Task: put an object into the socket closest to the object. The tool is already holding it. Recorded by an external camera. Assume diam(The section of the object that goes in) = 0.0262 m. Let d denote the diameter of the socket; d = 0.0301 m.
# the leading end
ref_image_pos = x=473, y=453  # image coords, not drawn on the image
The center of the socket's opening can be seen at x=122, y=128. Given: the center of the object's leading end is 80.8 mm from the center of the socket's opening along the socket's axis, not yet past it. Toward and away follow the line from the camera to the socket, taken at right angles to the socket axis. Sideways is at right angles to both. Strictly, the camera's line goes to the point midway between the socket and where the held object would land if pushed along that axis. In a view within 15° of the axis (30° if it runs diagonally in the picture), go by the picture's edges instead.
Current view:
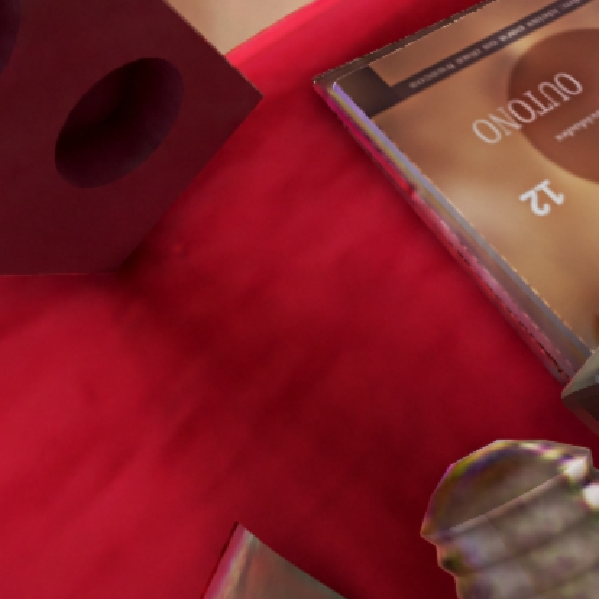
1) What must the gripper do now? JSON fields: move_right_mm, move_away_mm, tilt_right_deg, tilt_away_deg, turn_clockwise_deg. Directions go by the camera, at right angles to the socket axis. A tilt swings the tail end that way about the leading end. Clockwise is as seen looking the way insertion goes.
{"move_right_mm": -4.4, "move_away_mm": -2.3, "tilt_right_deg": 11, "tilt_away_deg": 12, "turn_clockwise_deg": 0}
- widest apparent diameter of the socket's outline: 160 px
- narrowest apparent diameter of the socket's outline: 90 px
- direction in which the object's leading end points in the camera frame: [-0.42, -0.78, 0.46]
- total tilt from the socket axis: 16.1°
